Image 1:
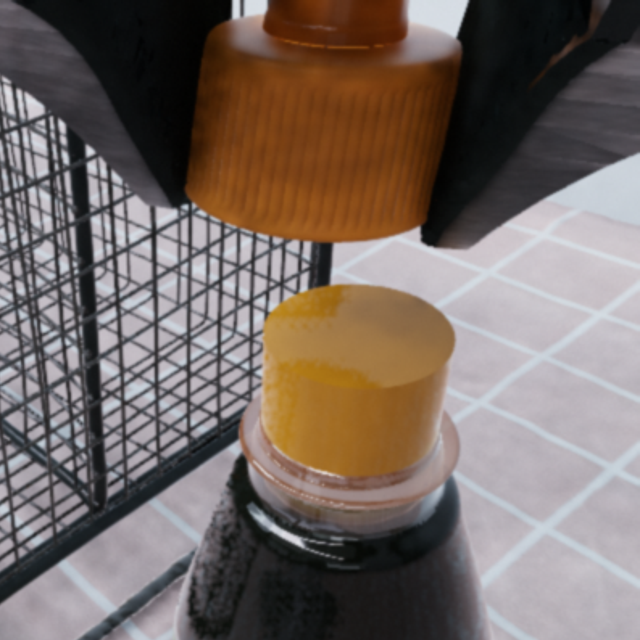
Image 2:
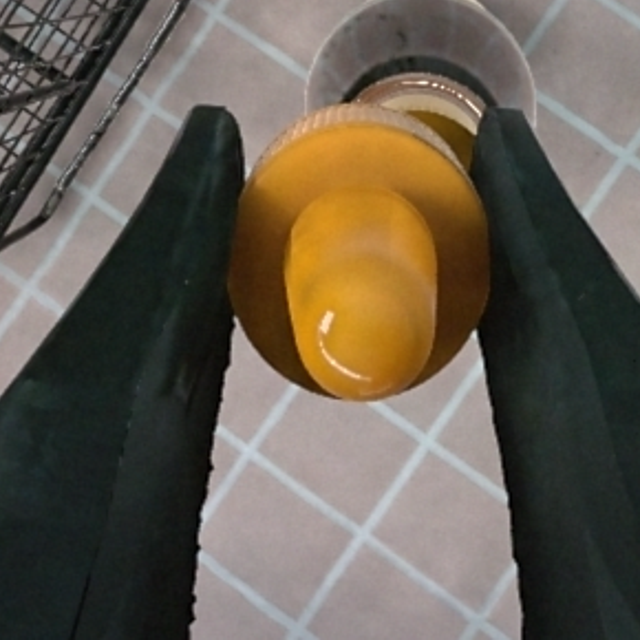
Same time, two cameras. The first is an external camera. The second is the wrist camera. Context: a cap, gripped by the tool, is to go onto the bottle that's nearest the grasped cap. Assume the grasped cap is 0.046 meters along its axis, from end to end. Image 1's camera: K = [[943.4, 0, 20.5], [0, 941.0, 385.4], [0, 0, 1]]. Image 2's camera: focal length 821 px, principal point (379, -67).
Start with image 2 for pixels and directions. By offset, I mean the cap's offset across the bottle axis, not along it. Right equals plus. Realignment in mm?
8 mm

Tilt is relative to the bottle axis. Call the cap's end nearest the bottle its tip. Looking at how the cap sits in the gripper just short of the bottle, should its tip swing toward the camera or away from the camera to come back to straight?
Its tip should swing 7° toward the camera.

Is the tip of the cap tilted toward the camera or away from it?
away

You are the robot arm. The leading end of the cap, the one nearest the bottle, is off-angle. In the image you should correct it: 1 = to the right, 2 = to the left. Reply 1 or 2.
1
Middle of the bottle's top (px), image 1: (356, 332)
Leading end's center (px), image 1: (306, 193)
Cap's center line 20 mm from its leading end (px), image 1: (332, 34)
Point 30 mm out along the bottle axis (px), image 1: (375, 129)
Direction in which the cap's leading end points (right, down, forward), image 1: [0.01, 0.84, 0.54]
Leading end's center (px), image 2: (357, 223)
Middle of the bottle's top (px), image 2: (417, 191)
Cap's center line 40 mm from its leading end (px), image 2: (362, 321)
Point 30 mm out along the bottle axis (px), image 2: (414, 262)
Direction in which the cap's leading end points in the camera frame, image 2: [-0.04, 0.14, 0.99]
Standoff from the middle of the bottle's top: 20 mm
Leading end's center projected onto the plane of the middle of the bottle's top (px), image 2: (368, 181)
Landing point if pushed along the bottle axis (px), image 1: (299, 322)

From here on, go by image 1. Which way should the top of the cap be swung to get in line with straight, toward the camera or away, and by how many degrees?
Toward the camera, 7°

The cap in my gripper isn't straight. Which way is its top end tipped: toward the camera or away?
Away from the camera.
